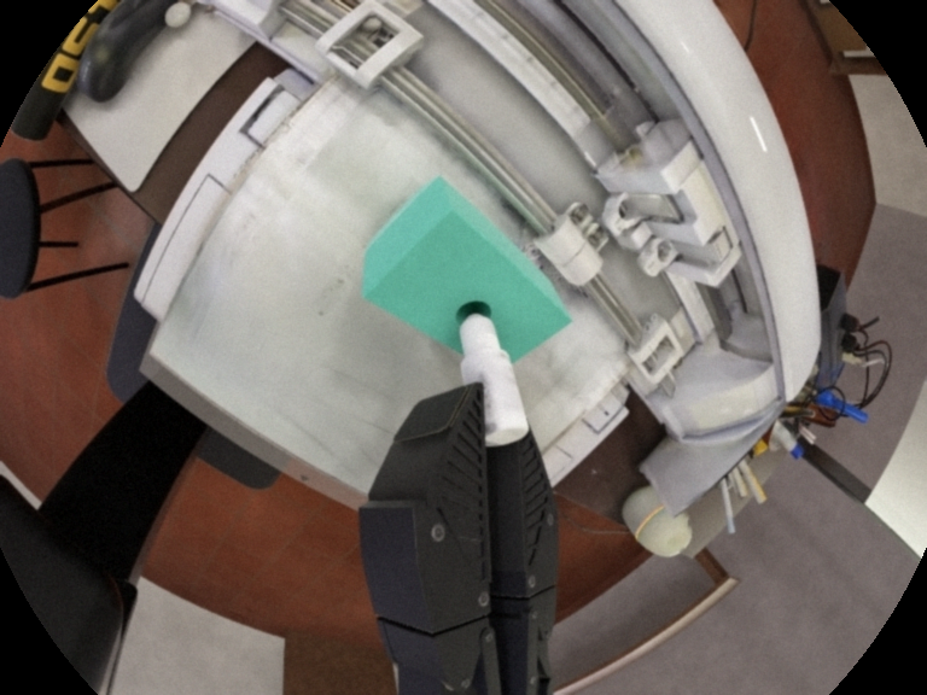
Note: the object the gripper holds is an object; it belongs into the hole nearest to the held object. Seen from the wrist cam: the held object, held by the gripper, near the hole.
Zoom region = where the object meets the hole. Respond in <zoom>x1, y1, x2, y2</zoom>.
<zoom>420, 280, 610, 470</zoom>
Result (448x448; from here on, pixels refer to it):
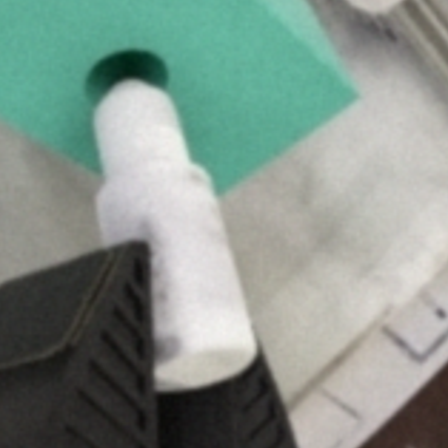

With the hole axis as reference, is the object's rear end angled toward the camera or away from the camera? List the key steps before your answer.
If it were straight, the object would be seen about 45° from end-on
It's seen about 52° from end-on
Its rear end leans 52 - 45 = 7° away from the camera, so its leading end points toward the camera
Final answer: away

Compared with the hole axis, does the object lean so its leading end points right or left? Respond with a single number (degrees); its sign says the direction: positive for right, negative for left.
2
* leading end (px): (127, 90)
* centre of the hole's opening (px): (126, 82)
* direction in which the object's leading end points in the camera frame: [-0.17, -0.81, 0.55]
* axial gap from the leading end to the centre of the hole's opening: 1.9 mm
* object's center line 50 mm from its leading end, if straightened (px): (199, 338)
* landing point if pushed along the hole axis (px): (125, 83)
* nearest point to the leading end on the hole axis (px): (129, 89)
